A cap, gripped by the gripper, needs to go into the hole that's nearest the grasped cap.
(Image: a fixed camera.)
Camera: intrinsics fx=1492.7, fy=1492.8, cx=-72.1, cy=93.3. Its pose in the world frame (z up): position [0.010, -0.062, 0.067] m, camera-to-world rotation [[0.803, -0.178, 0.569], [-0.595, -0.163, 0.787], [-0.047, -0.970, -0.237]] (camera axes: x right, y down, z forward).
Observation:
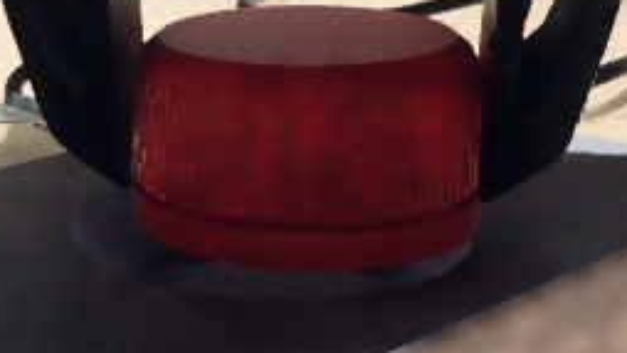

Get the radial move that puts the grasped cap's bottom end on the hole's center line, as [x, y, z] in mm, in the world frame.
[-2.0, 2.6, 0.0]
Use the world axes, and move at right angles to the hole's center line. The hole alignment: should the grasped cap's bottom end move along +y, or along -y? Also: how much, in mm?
+y, 2.6 mm
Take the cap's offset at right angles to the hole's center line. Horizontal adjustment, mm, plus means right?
-3.3 mm
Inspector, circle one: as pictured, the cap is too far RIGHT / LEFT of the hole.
Right
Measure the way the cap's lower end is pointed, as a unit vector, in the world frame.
[0.01, 0.00, -1.00]
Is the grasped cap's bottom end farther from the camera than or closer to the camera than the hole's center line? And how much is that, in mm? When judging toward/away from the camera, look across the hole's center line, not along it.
Closer, 0.2 mm
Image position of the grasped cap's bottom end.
x=301, y=212
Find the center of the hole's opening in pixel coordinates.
x=265, y=226
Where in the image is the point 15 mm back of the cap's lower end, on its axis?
x=303, y=54
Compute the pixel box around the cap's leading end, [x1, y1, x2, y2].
[134, 164, 477, 272]
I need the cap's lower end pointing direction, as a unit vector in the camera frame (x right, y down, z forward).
[0.05, 0.97, 0.24]
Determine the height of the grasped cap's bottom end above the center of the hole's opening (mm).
1.5 mm
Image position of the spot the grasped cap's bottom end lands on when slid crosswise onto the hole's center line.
x=265, y=210
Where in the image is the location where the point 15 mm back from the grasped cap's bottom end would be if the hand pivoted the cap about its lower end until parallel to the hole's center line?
x=303, y=54
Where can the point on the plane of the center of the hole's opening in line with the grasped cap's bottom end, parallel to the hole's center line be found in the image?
x=301, y=227
